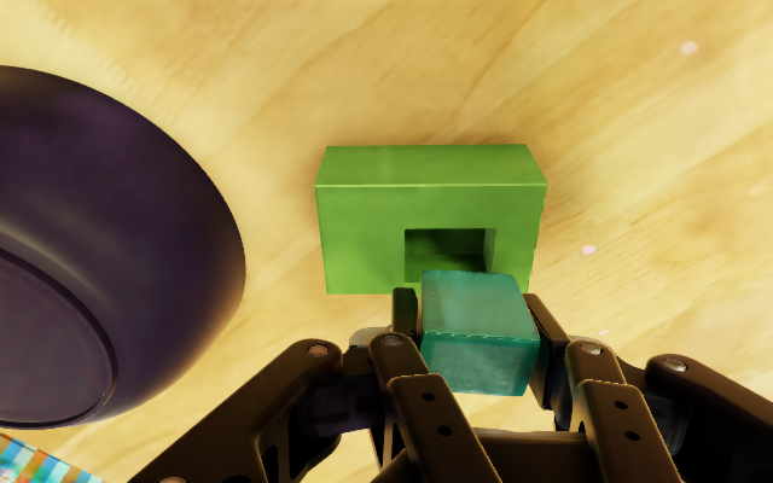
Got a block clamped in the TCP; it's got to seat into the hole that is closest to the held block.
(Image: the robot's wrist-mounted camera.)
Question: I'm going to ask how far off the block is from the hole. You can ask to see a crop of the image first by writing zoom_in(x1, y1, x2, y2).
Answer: zoom_in(340, 190, 580, 430)
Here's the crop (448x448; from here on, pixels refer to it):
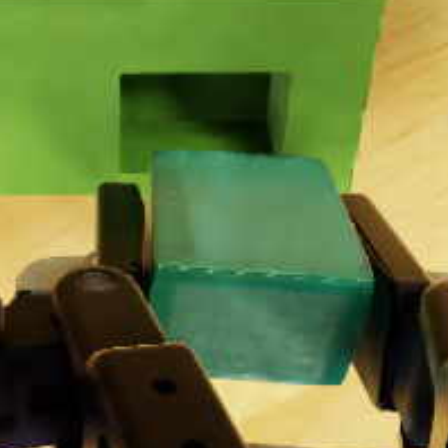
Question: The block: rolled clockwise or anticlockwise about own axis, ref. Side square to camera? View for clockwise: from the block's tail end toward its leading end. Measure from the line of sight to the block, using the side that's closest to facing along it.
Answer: Clockwise
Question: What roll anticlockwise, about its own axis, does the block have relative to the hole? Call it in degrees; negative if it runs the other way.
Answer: -5
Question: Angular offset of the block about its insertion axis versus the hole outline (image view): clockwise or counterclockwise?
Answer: clockwise
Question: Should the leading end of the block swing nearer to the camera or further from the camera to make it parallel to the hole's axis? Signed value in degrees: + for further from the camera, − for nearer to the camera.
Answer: -4
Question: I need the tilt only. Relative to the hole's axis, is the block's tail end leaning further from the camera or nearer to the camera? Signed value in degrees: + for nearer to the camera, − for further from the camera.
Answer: 4
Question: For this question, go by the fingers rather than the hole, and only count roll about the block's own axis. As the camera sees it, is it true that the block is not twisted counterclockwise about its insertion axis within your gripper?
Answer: Yes
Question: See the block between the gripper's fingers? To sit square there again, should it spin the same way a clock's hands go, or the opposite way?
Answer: It should spin the opposite way to a clock's hands, by 2°.
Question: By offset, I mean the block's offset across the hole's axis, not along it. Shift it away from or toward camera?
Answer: Toward
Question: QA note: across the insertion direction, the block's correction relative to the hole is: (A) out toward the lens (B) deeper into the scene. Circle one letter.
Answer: A
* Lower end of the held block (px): (229, 204)
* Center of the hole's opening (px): (202, 125)
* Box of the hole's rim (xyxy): [119, 72, 293, 174]
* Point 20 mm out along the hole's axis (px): (211, 186)
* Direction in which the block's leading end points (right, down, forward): [0.03, -0.50, 0.87]
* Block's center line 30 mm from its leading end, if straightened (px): (250, 326)
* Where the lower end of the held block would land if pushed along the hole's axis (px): (217, 131)
